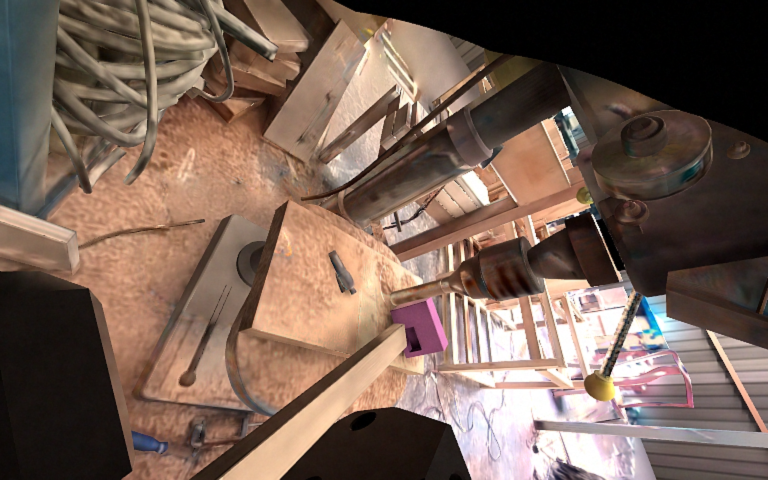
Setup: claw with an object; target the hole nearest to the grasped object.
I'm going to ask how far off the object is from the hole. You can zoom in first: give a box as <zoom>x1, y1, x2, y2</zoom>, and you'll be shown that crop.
<zoom>330, 290, 430, 390</zoom>
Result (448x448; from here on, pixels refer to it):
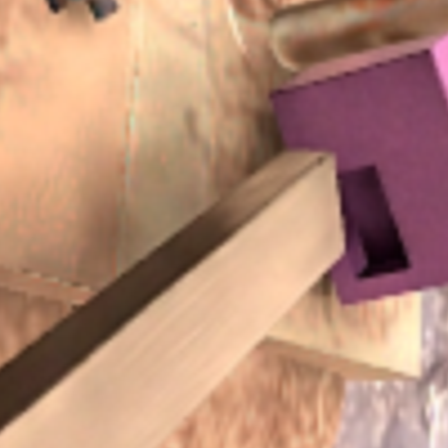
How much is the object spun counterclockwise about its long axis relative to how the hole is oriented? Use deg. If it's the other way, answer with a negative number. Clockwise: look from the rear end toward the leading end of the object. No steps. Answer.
-13
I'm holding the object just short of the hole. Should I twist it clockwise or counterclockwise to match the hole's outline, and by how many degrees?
Counterclockwise, 13 degrees.
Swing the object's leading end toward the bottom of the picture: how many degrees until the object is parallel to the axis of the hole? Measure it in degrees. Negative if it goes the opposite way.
0
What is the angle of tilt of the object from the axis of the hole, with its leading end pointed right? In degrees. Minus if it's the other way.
+1
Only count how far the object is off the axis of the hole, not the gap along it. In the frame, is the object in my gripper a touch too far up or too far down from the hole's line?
up
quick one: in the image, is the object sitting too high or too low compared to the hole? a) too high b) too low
a
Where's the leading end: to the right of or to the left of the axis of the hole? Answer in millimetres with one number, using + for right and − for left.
-8.4
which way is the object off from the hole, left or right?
left
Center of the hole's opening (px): (365, 222)
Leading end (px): (314, 200)
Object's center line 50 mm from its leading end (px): (235, 271)
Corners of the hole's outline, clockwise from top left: (320, 177), (374, 164), (411, 268), (355, 280)
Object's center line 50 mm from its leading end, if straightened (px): (238, 271)
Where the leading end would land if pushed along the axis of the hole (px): (338, 178)
